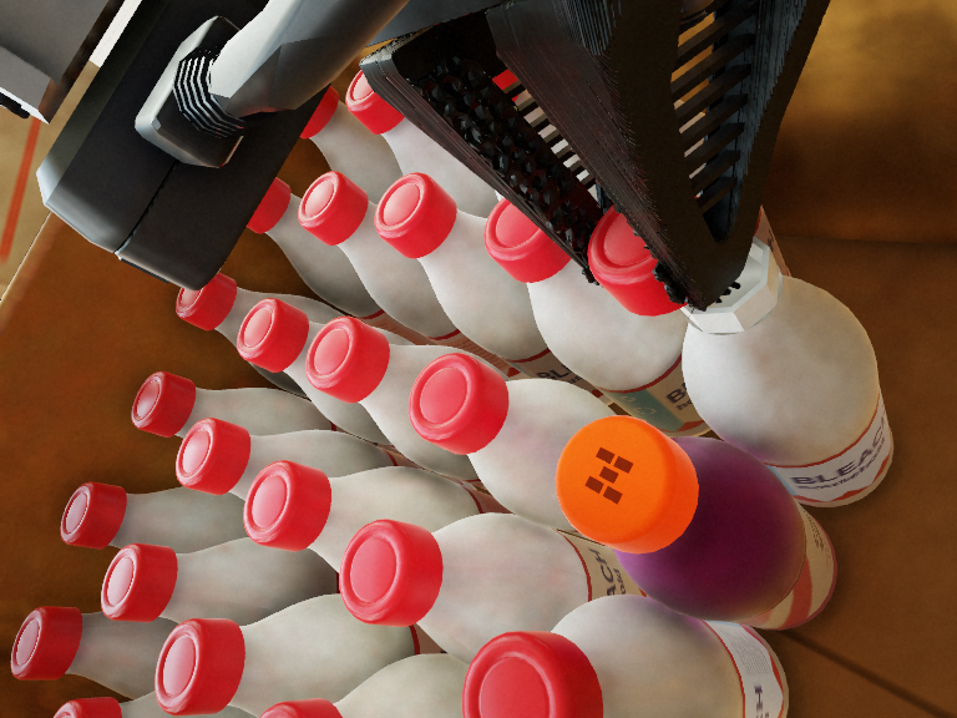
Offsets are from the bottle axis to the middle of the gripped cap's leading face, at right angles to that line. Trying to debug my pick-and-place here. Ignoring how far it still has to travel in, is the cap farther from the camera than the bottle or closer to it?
Farther

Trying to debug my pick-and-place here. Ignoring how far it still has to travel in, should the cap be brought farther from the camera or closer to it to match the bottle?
Closer

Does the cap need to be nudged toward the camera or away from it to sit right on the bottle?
Toward it

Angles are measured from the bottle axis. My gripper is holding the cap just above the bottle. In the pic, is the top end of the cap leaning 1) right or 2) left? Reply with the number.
2

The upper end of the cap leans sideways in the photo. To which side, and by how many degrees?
Left, 5°

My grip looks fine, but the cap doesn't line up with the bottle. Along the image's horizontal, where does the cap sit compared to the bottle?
To the left of it.

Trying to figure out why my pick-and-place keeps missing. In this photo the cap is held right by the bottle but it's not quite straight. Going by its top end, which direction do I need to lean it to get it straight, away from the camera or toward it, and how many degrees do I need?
Toward the camera, 8°

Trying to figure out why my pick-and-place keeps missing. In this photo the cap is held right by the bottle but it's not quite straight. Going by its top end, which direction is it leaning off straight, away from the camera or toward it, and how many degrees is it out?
Away from the camera, 8°

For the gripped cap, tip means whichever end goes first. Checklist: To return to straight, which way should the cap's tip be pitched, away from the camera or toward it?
The tip should be pitched 8° away from the camera.
